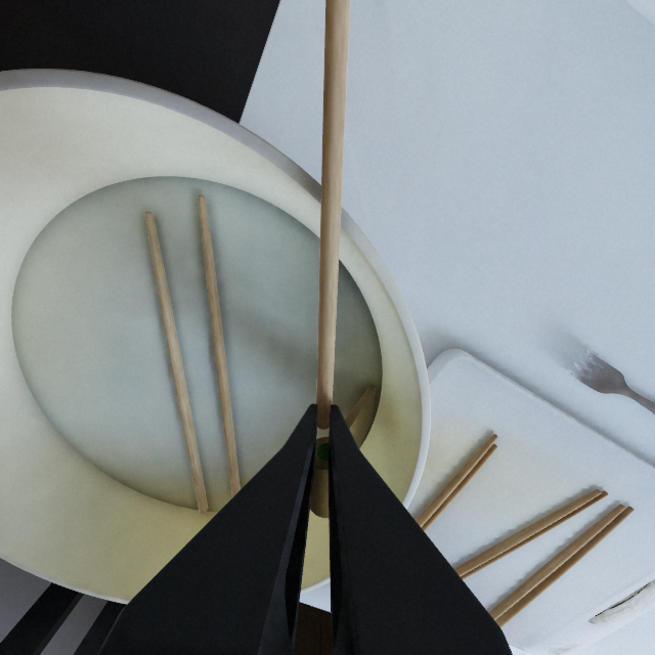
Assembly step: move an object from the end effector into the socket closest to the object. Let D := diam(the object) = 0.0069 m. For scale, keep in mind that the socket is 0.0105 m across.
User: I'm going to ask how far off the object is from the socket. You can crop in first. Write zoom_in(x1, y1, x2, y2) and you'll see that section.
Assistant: zoom_in(270, 340, 400, 470)
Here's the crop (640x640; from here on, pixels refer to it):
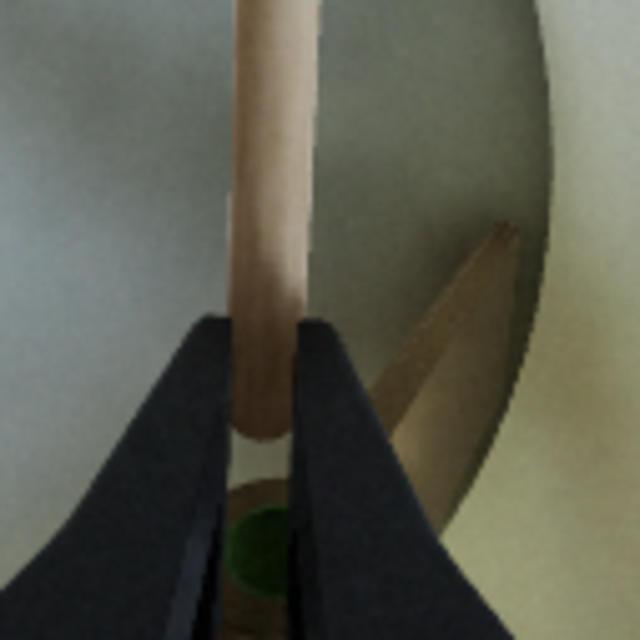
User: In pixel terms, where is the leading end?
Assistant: (262, 419)
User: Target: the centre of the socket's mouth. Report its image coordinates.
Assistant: (283, 550)
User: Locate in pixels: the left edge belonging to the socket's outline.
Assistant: (227, 548)
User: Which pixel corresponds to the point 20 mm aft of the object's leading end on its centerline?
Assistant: (268, 228)
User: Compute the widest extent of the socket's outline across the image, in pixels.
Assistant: 109 px
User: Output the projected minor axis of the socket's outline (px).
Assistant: 88 px
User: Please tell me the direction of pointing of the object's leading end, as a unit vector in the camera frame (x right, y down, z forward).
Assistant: [-0.03, 0.95, 0.30]
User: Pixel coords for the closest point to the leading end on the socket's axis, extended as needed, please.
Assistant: (287, 419)
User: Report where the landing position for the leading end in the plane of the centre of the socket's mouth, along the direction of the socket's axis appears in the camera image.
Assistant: (258, 550)
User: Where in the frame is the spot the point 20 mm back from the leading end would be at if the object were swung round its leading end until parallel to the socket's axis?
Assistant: (267, 228)
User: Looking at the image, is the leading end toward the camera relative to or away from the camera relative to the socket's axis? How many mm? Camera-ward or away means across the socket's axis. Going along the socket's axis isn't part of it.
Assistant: 0 mm
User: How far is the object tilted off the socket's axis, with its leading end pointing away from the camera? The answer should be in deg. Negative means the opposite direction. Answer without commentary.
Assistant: 0
